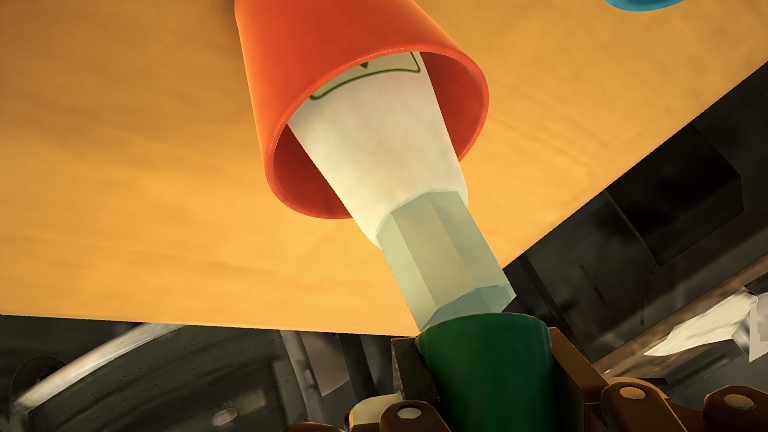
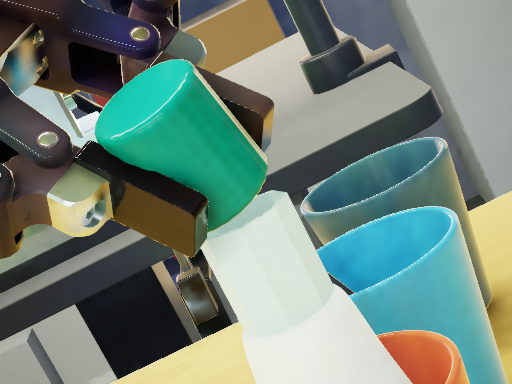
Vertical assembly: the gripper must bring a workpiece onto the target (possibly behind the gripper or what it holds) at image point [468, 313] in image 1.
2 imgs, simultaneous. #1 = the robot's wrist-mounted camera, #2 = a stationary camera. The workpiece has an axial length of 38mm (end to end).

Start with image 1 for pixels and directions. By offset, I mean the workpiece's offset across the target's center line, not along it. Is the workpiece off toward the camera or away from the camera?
toward the camera

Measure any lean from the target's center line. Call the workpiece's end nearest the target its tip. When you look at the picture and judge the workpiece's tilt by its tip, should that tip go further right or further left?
The tip should go further left.

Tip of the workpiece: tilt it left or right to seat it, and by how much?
Left by 19.3°
